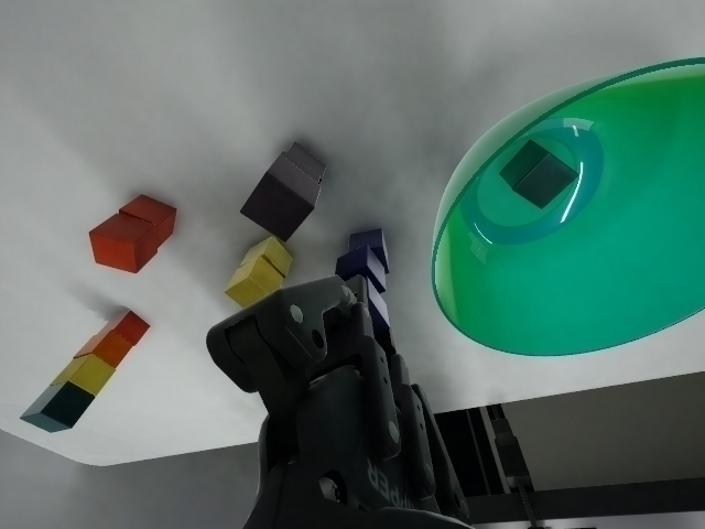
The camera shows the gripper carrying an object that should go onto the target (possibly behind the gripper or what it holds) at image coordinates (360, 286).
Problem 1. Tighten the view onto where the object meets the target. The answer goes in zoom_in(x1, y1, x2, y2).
zoom_in(300, 220, 420, 340)
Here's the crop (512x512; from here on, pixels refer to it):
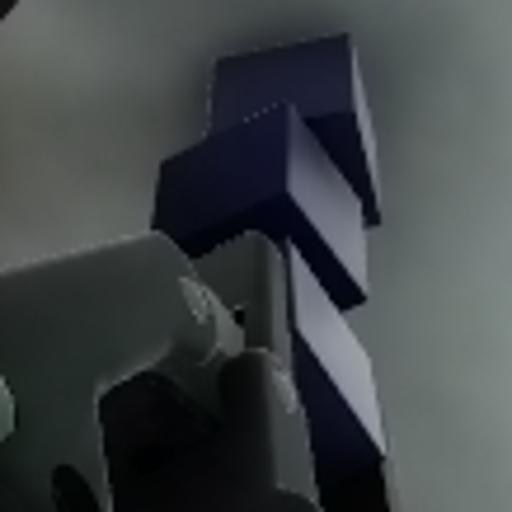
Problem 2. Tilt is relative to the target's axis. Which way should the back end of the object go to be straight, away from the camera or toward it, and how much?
Away from the camera, 11 degrees.
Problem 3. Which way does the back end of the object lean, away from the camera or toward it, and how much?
Toward the camera, 11 degrees.
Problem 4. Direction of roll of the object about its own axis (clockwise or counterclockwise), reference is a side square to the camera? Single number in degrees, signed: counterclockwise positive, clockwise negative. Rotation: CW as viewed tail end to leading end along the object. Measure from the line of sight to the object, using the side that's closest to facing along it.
29
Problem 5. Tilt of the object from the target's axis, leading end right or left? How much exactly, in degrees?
Left, 2 degrees
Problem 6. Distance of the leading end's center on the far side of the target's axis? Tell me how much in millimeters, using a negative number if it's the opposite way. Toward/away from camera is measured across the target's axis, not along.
4.7
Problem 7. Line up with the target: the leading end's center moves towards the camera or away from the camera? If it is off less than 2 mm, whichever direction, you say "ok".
Towards
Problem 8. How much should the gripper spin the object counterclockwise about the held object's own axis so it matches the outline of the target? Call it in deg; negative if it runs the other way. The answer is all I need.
1
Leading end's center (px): (257, 335)
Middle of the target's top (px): (257, 280)
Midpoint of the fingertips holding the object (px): (262, 345)
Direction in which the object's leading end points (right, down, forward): [0.00, -0.44, 0.90]
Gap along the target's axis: 7.2 mm
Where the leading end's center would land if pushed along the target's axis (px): (258, 303)
